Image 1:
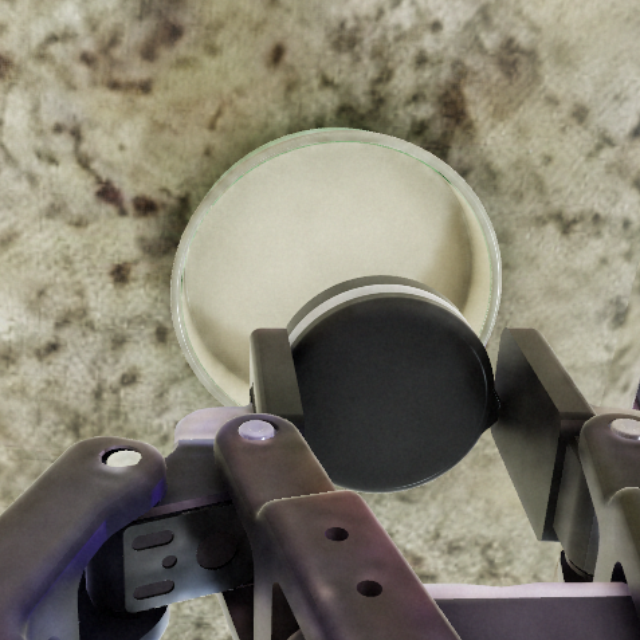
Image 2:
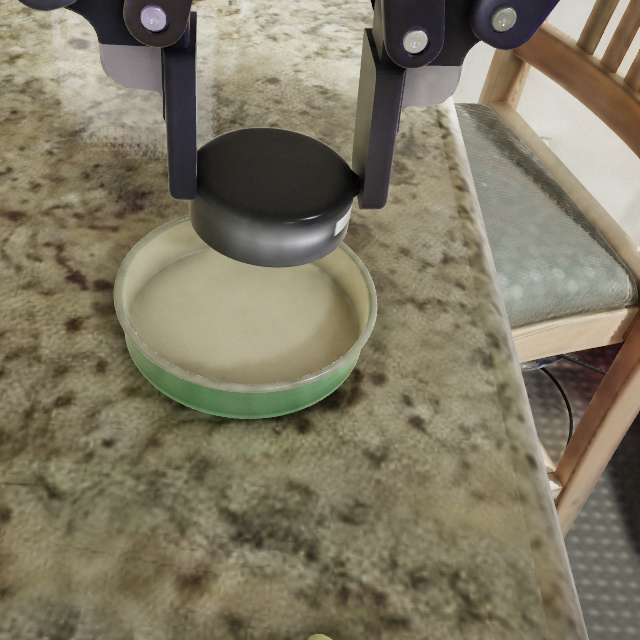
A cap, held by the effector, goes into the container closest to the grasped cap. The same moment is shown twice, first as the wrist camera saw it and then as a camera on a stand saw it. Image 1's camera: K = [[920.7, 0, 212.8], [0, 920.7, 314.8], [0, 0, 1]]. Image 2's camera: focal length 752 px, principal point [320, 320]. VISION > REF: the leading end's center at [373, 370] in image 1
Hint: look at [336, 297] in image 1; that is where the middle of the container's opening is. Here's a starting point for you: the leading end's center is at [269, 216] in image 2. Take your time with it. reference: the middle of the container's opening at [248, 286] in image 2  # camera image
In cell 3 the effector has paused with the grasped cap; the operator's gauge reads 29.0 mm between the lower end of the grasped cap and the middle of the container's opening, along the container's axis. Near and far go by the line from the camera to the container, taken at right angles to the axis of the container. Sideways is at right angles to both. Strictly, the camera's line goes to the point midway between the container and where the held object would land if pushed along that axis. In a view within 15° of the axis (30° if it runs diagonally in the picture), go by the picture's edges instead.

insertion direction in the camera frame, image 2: [-0.12, 0.69, 0.71]
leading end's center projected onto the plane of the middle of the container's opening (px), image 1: [350, 315]
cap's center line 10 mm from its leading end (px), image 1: [383, 393]
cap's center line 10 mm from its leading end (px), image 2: [272, 183]
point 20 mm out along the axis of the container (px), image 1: [349, 332]
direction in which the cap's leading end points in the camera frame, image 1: [-0.02, -0.37, 0.93]
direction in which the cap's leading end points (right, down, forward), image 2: [-0.13, 0.70, 0.70]
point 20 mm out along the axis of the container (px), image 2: [252, 232]
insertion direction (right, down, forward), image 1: [-0.01, -0.38, 0.93]
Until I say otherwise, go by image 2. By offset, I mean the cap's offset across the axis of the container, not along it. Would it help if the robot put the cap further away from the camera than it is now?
Yes
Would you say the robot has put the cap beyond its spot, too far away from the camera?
No
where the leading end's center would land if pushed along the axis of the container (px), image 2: [261, 297]
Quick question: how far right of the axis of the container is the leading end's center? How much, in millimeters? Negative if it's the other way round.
4
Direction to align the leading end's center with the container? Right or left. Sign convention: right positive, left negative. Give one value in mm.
-4
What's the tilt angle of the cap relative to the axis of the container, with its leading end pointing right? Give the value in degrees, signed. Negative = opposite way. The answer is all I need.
-0.6
